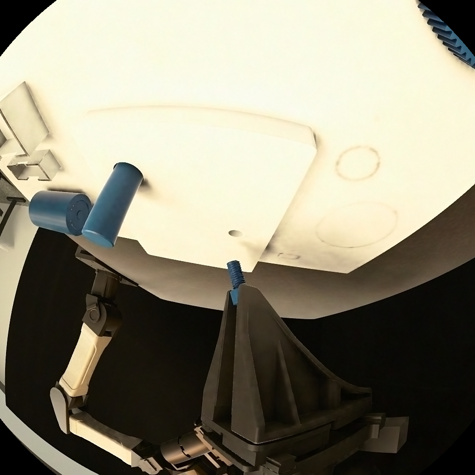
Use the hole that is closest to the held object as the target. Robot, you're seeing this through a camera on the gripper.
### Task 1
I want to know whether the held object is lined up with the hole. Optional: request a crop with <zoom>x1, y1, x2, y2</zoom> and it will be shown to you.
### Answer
<zoom>170, 210, 270, 310</zoom>
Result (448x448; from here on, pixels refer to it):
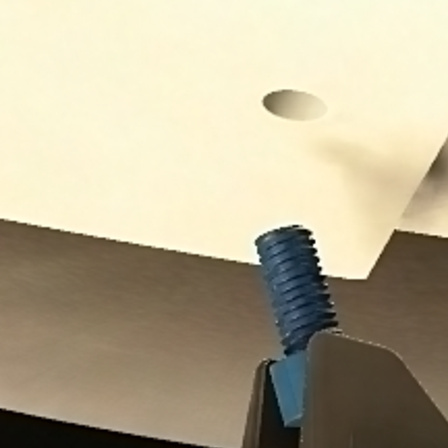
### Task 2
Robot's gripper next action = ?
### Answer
Tilt the held object's tail end 23 deg left, pivoting on its leading end. Move the held object 1.0 mm left and 3.4 mm to the near side. Then slide it straight in.
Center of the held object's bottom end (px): (282, 235)
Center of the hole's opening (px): (294, 106)
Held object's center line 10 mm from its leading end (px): (301, 304)
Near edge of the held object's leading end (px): (284, 225)
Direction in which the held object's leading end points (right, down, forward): [-0.26, -0.87, 0.42]
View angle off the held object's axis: 72 deg
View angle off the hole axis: 62 deg
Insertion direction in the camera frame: [0.13, -0.88, 0.45]
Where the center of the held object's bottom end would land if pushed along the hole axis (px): (300, 118)
